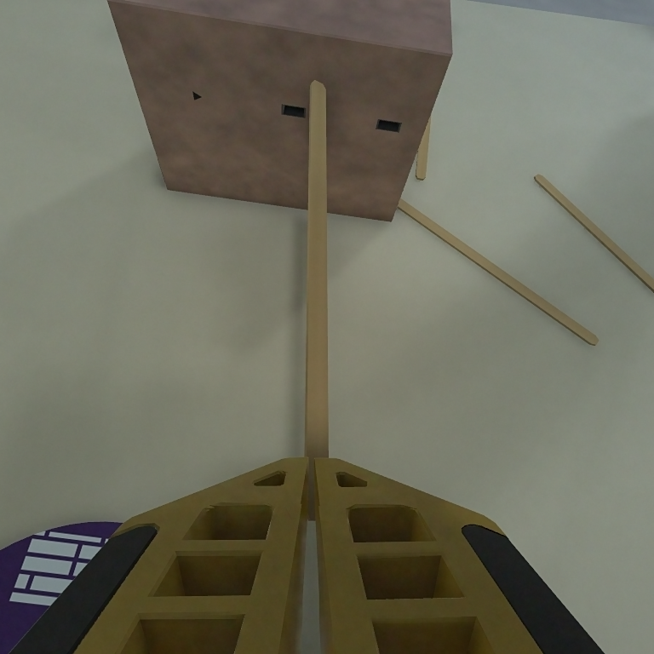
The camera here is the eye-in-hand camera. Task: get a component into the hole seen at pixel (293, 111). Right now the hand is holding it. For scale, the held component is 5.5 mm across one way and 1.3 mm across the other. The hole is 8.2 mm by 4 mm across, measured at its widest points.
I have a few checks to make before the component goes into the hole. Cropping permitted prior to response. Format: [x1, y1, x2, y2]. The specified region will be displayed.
[200, 0, 400, 200]
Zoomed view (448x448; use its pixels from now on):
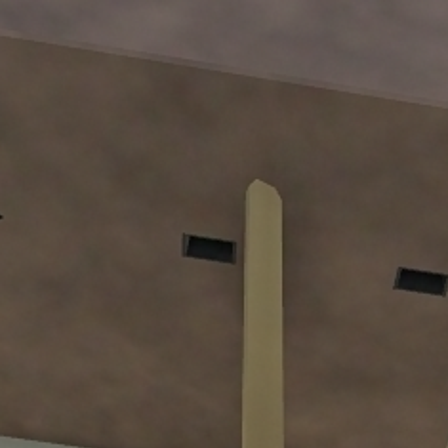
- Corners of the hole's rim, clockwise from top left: (185, 235), (233, 242), (231, 262), (185, 255)
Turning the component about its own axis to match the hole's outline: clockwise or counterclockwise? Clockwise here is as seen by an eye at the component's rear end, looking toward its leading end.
Counterclockwise
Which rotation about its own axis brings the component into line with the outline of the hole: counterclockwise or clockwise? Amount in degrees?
Counterclockwise, 21.2°
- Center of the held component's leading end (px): (263, 186)
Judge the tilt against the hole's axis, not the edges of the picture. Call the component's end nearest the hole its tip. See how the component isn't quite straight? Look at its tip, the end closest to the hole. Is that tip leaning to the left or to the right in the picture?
Left
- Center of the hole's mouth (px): (209, 249)
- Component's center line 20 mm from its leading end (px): (263, 278)
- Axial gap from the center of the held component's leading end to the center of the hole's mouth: 8.5 mm
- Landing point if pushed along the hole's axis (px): (269, 151)
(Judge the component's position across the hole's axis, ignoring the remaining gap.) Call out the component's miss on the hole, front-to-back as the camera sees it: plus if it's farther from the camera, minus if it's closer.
-20.2 mm
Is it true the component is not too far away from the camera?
Yes
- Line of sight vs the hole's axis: 39.1°
